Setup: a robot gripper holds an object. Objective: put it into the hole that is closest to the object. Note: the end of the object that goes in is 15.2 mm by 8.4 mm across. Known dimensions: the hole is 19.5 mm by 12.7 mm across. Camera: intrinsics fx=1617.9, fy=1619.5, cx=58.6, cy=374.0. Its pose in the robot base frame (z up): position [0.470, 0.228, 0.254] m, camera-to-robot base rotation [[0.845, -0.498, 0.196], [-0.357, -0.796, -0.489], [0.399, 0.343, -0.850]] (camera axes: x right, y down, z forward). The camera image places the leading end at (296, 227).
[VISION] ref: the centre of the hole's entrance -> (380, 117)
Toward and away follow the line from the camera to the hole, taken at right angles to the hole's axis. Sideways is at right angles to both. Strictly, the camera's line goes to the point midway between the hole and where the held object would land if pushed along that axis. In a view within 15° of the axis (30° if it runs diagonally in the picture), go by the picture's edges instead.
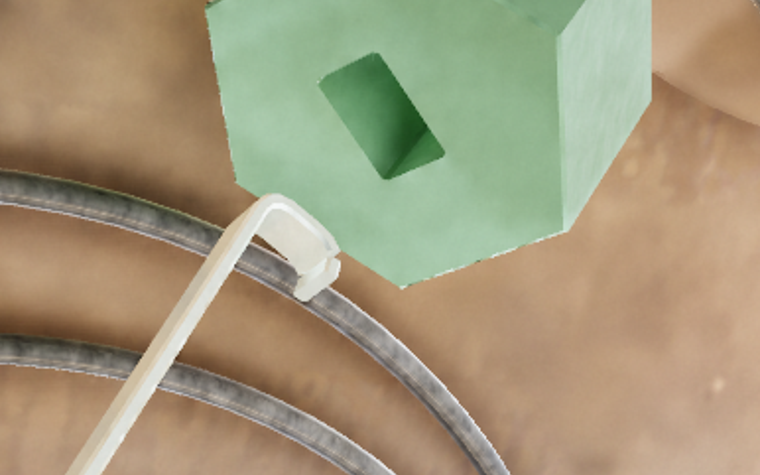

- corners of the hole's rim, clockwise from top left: (314, 81), (376, 49), (447, 155), (384, 181)
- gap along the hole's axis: 31.8 mm
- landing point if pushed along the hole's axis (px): (390, 111)
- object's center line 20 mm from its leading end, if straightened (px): (228, 310)
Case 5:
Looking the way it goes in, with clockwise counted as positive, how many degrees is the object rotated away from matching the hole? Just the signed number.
-13.5
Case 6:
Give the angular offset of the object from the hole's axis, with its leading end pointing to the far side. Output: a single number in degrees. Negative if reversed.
-3.4
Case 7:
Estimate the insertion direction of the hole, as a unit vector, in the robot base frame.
[0.87, 0.00, -0.50]
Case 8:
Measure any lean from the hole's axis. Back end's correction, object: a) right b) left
b
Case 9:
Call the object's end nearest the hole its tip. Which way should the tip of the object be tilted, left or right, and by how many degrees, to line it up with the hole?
Right, 5.6 degrees
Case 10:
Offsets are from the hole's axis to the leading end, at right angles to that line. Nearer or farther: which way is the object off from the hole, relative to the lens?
Nearer
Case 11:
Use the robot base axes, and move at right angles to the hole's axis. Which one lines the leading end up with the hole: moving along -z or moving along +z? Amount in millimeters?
-z, 1.8 mm
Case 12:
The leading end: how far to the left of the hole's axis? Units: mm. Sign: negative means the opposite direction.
-0.6
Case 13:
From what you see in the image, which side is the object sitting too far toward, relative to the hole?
The right
